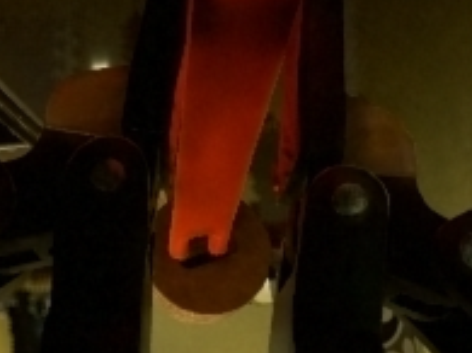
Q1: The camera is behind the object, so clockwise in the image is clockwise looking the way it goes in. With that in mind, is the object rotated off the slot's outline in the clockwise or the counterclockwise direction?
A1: It's rotated off in the clockwise direction.
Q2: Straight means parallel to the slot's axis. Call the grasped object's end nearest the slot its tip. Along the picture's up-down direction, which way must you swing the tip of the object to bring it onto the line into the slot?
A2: Upward
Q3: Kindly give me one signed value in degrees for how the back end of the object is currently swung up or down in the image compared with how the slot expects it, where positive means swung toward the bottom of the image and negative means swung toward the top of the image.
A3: -7°
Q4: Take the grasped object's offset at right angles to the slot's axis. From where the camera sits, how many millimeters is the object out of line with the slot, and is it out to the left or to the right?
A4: 4 mm, to the left
